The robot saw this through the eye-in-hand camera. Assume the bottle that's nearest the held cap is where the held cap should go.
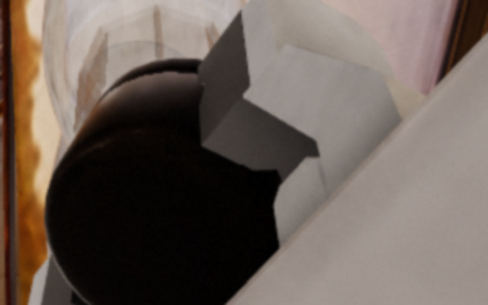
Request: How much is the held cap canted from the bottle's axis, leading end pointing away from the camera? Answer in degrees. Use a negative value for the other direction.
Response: 11

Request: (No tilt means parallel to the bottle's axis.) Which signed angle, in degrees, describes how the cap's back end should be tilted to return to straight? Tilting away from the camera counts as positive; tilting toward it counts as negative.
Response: +11°

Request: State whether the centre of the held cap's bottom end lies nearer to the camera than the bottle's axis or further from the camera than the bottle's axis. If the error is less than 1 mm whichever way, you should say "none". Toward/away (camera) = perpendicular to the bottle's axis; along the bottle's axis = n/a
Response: none

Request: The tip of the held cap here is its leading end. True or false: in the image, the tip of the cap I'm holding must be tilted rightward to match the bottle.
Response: False

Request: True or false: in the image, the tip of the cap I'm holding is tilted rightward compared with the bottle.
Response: True
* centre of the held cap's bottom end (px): (193, 156)
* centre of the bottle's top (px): (161, 128)
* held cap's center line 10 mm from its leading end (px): (176, 202)
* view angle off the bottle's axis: 42°
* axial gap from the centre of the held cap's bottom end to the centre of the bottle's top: 7 mm
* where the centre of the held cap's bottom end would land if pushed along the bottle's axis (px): (189, 124)
